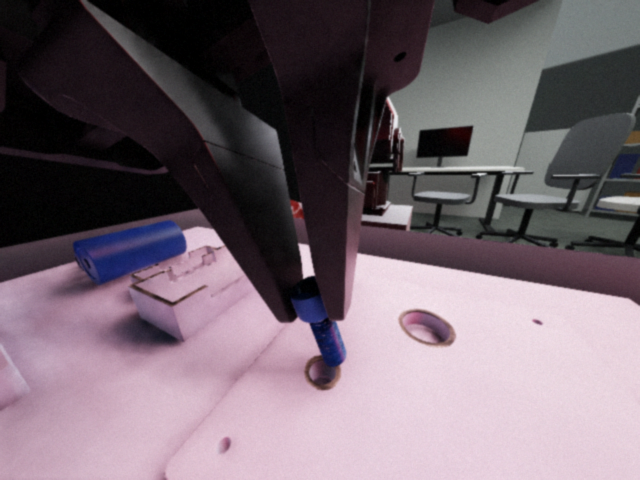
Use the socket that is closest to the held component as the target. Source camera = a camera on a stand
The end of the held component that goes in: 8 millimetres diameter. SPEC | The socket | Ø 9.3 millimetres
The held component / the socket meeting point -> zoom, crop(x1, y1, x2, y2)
crop(240, 240, 400, 400)
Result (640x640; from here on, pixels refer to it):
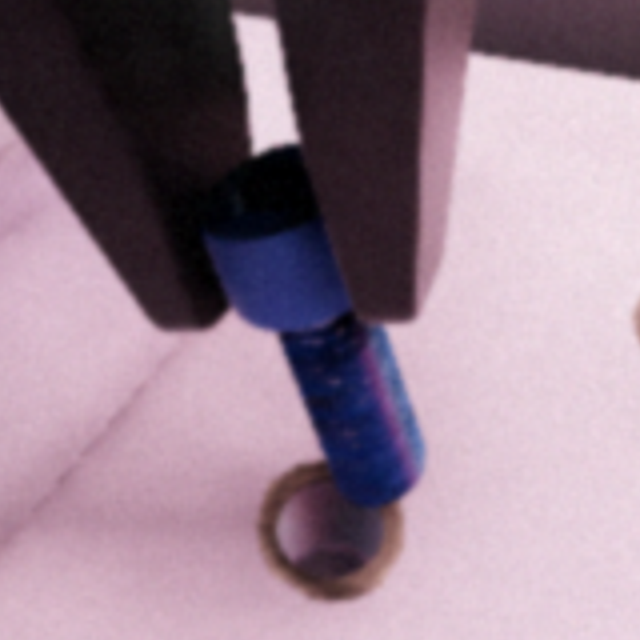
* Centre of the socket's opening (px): (330, 524)
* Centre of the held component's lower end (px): (381, 467)
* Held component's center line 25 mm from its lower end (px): (289, 218)
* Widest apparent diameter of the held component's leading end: 98 px
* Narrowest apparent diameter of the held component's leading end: 80 px
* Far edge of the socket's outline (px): (331, 475)
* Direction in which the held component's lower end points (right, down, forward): [0.29, 0.91, 0.30]
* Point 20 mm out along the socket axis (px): (325, 344)
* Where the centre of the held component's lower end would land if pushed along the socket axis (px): (381, 529)

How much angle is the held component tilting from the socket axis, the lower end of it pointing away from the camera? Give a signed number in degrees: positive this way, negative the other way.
-2

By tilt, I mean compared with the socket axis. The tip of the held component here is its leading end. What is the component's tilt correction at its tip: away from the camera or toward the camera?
The tip needs 2° away from the camera.

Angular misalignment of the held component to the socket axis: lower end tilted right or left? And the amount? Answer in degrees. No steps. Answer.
Right, 16 degrees

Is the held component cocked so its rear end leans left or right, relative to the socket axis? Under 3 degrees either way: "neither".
Left

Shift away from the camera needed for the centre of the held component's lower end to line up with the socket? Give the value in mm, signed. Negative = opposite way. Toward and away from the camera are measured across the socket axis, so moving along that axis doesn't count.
0
